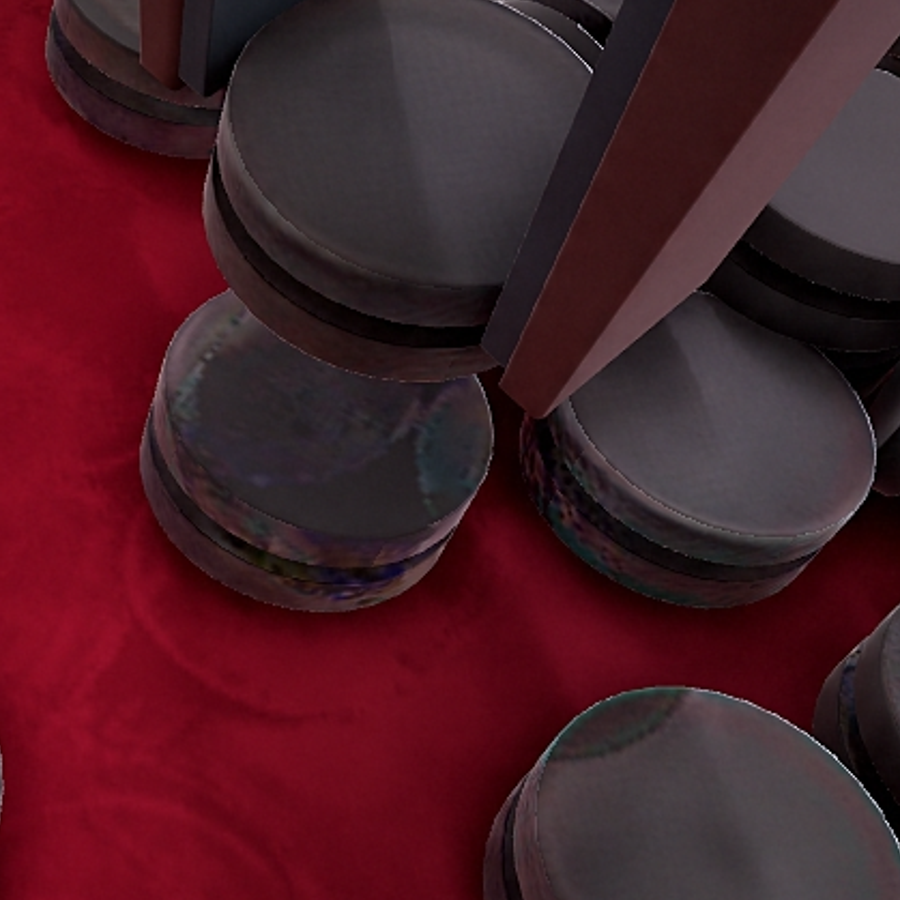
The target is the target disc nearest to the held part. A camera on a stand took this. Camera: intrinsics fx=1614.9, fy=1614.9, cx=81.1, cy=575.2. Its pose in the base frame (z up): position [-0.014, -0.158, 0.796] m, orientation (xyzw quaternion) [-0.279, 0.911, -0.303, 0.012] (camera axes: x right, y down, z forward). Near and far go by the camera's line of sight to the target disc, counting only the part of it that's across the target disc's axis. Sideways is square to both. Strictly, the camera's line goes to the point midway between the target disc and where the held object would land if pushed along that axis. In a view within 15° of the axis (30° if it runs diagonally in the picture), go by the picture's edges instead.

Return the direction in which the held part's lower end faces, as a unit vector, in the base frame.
[0.02, -0.13, -0.99]
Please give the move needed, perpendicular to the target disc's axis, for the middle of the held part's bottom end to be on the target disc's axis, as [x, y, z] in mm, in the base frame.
[-1.5, 2.1, 0.0]
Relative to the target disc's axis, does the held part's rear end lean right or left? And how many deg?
0°
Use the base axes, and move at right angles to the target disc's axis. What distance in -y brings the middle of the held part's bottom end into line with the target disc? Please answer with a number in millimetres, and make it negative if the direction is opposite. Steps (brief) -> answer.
Move right ≈ 1.1 mm, along [-0.99, -0.17, 0.00]
Move away from the camera ≈ -2.4 mm, along [0.17, -0.99, 0.00]
y: 1.1 × -0.17 + -2.4 × -0.99 = 2.2 mm
So: -2.2
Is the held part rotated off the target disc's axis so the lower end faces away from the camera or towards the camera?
away
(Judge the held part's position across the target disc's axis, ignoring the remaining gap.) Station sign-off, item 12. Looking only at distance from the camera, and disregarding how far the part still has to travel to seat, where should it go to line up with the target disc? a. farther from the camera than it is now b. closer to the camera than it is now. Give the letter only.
b
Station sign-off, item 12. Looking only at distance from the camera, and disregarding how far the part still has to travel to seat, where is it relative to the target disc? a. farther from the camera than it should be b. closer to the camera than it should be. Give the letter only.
a
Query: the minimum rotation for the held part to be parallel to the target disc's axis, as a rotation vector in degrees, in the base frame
[8, 1, 0]
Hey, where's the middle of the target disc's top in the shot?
(330, 398)
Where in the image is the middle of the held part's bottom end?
(388, 227)
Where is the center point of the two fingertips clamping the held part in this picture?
(420, 151)
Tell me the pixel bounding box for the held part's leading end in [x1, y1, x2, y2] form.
[201, 86, 571, 385]
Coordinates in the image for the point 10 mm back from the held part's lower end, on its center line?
(420, 148)
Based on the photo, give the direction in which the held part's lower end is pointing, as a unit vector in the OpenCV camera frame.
[-0.09, 0.46, 0.88]
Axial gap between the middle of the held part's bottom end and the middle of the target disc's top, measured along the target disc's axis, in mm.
20.0 mm
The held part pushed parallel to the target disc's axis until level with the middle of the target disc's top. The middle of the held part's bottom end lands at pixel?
(326, 378)
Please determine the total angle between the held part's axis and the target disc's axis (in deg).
8
